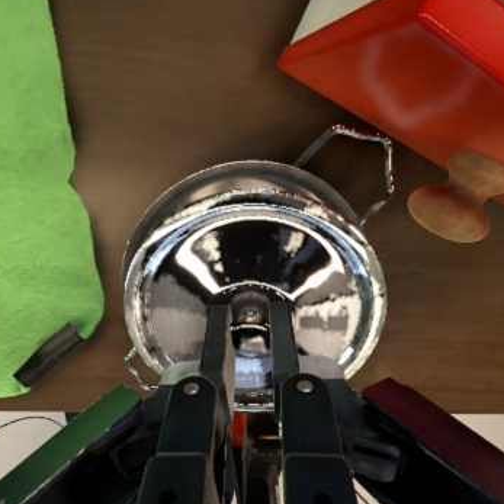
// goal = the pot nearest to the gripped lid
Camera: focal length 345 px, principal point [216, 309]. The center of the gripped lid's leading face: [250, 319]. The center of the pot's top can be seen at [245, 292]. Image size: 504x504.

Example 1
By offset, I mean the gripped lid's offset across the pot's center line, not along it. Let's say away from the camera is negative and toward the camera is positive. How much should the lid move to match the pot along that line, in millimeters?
+5.8 mm

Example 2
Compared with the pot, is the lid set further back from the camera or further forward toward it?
Further back

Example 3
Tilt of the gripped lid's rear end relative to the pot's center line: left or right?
Left

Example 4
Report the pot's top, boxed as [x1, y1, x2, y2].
[121, 159, 368, 383]

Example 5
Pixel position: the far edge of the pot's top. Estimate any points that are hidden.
[267, 379]

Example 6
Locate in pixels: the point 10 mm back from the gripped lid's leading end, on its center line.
[250, 334]

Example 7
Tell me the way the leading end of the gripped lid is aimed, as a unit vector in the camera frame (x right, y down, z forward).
[0.08, -0.53, 0.84]

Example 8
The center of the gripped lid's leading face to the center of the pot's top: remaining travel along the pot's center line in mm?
10.8 mm

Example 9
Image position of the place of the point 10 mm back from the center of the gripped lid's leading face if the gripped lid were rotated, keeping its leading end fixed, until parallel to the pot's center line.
[254, 334]

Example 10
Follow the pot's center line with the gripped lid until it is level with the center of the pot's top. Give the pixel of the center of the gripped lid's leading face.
[246, 304]

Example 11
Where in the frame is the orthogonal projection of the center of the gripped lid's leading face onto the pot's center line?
[249, 306]
